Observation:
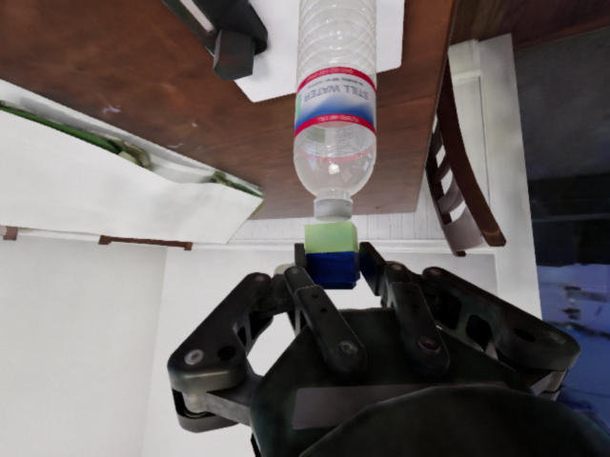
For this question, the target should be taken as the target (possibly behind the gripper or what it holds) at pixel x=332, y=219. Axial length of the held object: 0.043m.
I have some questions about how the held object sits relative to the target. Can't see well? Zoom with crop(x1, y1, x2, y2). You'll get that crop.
crop(270, 180, 410, 320)
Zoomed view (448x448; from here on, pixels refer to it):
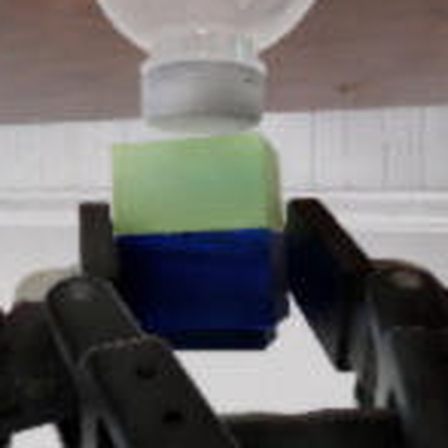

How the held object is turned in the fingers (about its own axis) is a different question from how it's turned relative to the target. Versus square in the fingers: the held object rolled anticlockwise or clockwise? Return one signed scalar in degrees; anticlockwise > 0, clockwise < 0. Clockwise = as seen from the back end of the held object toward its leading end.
22

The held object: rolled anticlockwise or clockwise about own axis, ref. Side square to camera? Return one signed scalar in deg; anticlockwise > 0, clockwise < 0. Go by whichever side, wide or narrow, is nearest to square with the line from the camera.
12

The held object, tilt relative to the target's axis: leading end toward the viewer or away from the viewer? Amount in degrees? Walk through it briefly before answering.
If it were straight, the held object would be seen about 81° from end-on
It's seen about 81° from end-on
Its back end leans 81 - 81 = 0°
Final answer: 0°

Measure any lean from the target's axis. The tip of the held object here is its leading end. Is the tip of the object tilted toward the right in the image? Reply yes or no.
no

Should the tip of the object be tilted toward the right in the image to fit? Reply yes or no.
yes

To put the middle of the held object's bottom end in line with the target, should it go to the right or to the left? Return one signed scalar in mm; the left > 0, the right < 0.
-0.4

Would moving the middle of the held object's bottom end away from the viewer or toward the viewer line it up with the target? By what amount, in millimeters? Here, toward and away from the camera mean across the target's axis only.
Can't tell exactly from this view: somewhere between 4.0 mm toward and 12.0 mm away. I'd look again from closer, or from another side.
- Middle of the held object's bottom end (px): [199, 148]
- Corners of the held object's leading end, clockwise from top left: [110, 144], [261, 130], [278, 152], [150, 163]
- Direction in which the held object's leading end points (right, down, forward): [-0.04, -0.99, 0.15]
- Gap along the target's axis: 6.2 mm
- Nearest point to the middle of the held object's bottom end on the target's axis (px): [201, 152]
